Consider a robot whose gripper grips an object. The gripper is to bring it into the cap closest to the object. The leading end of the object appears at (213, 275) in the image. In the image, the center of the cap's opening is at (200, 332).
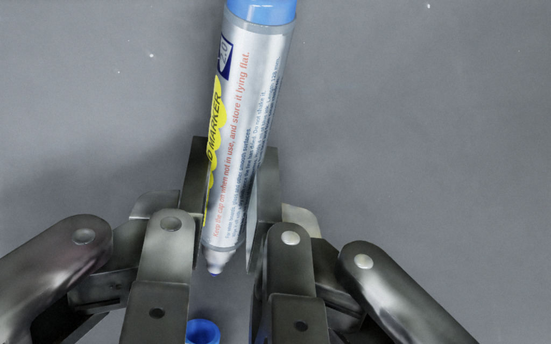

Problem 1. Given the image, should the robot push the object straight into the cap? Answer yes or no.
No. Tilt the object's back end 18° away from the camera, pivoting on its leading end. Then guide it straight in.
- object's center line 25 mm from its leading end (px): (220, 236)
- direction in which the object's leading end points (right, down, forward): [-0.19, 0.71, 0.67]
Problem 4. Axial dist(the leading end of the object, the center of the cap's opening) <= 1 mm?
no
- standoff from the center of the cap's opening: 3.19 cm
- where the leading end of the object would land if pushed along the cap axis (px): (204, 333)
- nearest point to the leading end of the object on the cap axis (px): (209, 274)
